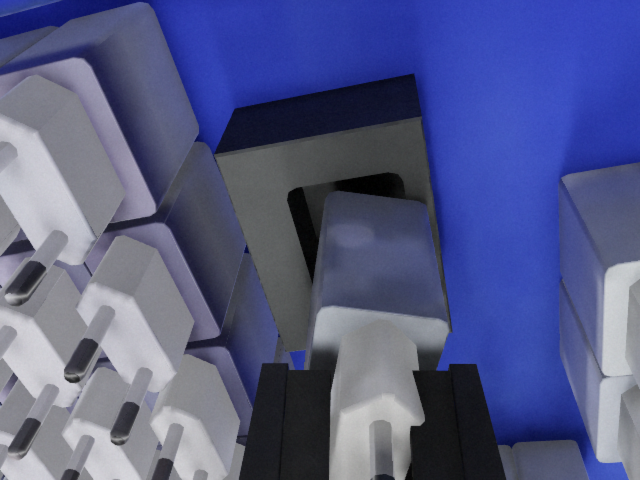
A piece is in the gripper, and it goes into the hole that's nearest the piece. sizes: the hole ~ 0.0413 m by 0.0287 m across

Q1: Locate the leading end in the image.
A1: [365, 256]

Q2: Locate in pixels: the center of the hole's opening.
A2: [357, 248]

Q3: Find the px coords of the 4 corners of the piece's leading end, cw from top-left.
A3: [326, 187], [429, 200], [399, 316], [309, 305]

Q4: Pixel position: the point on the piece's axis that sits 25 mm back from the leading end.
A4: [367, 323]

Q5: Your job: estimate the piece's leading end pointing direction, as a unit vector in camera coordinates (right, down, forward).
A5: [0.05, -0.57, 0.82]

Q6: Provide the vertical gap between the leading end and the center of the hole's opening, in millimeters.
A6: 2

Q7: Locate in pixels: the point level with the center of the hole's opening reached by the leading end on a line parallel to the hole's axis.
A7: [365, 252]

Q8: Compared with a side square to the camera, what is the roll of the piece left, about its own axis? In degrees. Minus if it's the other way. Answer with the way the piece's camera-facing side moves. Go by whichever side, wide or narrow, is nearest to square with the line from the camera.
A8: -11

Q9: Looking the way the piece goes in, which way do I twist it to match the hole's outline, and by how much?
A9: Counterclockwise, 20°

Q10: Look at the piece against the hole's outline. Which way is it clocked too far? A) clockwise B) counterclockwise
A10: A

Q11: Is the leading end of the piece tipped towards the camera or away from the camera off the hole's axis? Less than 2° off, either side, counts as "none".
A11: none

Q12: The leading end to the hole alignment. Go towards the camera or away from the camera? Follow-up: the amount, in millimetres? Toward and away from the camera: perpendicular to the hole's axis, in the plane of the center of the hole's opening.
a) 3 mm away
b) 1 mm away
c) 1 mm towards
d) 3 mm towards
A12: c

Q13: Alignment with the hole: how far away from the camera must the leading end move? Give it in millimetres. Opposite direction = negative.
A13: -1

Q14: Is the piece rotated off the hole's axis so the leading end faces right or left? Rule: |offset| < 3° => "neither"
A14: neither

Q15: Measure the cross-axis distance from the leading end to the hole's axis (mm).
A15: 2
